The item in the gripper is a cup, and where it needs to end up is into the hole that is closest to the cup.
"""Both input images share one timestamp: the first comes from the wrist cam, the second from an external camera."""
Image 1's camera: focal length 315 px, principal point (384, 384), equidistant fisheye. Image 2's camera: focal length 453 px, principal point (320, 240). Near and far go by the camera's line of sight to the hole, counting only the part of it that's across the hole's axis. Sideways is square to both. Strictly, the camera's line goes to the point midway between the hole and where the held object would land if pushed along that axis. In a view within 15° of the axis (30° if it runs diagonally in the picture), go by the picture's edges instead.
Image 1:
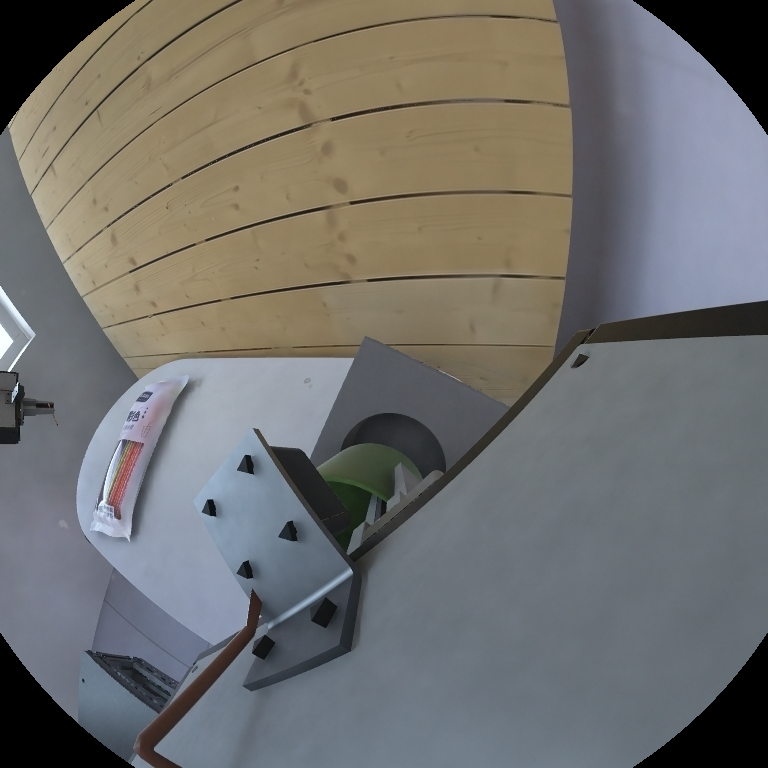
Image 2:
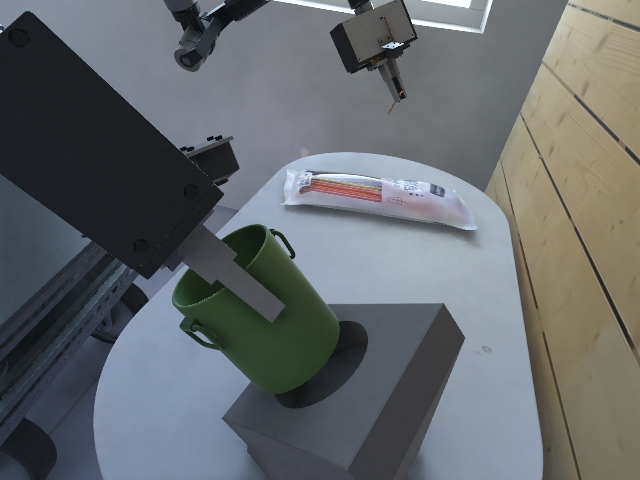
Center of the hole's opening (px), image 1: (390, 467)
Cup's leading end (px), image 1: (371, 495)
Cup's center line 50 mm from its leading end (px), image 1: (355, 523)
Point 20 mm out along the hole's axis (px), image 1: (383, 475)
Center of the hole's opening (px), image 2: (319, 361)
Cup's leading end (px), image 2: (295, 348)
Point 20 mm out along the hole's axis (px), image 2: (303, 341)
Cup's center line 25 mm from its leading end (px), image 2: (276, 327)
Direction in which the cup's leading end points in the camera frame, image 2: [0.53, 0.73, 0.43]
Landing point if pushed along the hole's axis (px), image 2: (301, 356)
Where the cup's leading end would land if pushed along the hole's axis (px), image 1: (374, 491)

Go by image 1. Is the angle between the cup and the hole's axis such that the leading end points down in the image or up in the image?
Down

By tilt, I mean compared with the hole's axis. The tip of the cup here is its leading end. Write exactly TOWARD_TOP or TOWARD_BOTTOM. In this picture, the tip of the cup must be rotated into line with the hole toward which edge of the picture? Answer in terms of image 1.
TOWARD_TOP

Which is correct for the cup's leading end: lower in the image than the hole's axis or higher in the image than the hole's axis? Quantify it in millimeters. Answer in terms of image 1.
Lower, 20 mm

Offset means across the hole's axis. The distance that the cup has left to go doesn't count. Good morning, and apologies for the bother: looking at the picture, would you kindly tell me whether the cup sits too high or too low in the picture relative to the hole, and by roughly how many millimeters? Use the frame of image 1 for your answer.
Too low, by 20 mm

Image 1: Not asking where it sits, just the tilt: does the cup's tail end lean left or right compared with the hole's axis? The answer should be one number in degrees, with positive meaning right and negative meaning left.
6

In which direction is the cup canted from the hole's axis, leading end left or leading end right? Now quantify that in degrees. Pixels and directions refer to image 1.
Left, 6 deg

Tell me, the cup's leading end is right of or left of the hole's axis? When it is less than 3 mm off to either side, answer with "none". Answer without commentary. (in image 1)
Left

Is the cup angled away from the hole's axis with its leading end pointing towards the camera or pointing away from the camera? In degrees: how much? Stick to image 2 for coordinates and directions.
Away, 6 deg

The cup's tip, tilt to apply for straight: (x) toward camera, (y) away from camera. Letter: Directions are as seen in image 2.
x
